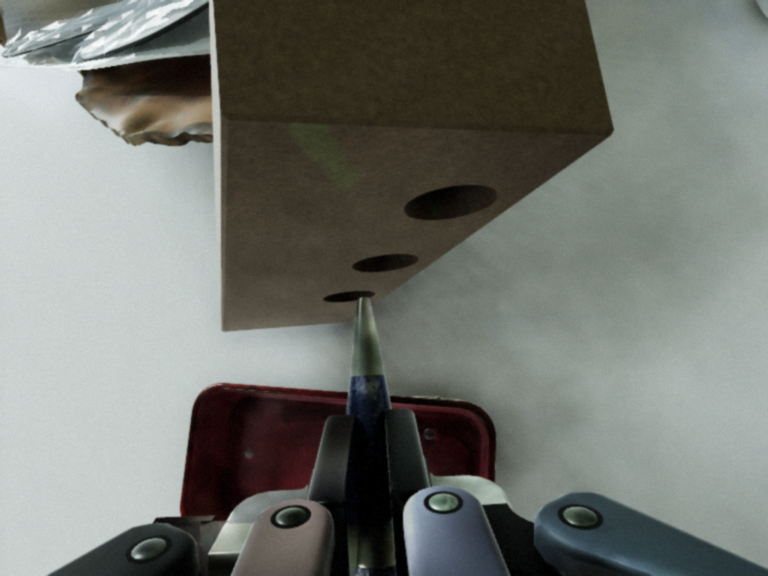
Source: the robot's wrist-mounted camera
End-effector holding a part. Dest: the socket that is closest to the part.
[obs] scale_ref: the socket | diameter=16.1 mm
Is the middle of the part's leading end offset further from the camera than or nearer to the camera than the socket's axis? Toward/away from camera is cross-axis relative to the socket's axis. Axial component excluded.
Further
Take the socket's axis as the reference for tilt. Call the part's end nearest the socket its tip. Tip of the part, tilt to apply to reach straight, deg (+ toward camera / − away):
2.1°
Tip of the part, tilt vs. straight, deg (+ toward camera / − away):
-2.1°
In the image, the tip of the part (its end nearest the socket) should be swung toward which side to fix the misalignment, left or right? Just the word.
left
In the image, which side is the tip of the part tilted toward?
Right
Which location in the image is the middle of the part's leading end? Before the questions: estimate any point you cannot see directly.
(363, 297)
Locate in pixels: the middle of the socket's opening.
(385, 263)
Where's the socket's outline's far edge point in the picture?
(385, 271)
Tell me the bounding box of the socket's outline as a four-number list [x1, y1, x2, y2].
[352, 254, 418, 272]
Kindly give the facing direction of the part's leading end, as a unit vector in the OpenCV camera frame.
[-0.06, -0.97, 0.23]
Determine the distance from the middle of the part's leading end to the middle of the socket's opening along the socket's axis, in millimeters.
7 mm
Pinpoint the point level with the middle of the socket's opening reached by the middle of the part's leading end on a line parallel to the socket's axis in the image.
(360, 270)
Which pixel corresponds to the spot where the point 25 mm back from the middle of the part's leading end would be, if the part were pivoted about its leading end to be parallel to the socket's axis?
(375, 401)
